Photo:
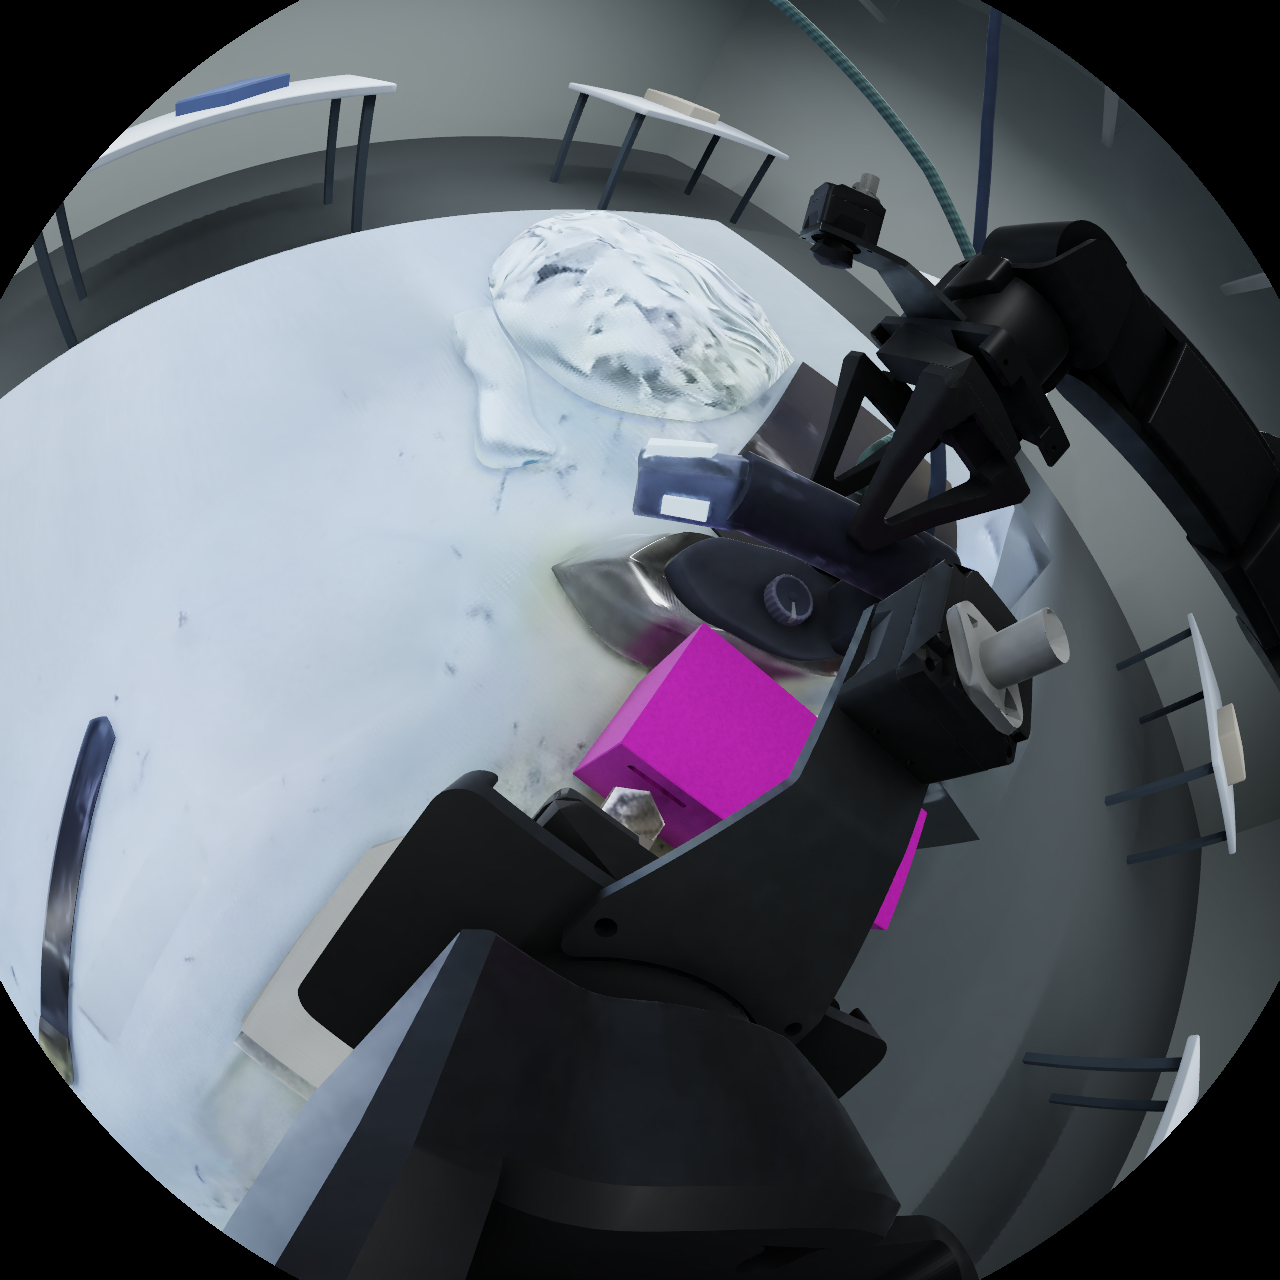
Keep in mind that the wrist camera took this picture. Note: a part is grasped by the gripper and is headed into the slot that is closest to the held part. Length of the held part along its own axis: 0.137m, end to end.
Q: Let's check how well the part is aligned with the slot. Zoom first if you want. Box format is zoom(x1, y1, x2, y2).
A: zoom(590, 720, 700, 830)
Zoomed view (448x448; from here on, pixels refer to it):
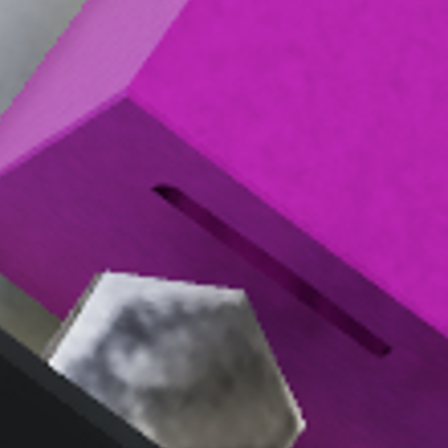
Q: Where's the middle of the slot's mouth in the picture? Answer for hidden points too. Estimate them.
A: (276,271)
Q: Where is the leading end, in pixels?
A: (239,292)
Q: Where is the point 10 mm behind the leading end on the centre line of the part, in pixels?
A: (185,376)
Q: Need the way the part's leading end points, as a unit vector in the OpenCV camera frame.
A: [0.50, -0.65, 0.57]
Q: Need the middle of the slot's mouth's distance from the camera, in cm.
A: 19.0 cm
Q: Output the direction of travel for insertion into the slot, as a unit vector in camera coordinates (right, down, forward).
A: [0.52, -0.68, 0.52]
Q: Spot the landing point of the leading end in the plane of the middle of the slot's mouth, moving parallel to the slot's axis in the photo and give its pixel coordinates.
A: (249,276)
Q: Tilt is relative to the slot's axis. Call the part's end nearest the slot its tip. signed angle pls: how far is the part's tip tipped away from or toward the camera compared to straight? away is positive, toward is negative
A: +3°
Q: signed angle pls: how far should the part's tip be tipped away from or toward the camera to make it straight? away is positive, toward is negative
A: -3°
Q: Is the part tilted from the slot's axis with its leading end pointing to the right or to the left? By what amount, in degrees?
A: Left, 1 degree
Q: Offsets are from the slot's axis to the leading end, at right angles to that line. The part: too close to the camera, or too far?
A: Too far
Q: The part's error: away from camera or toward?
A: Away from the camera.
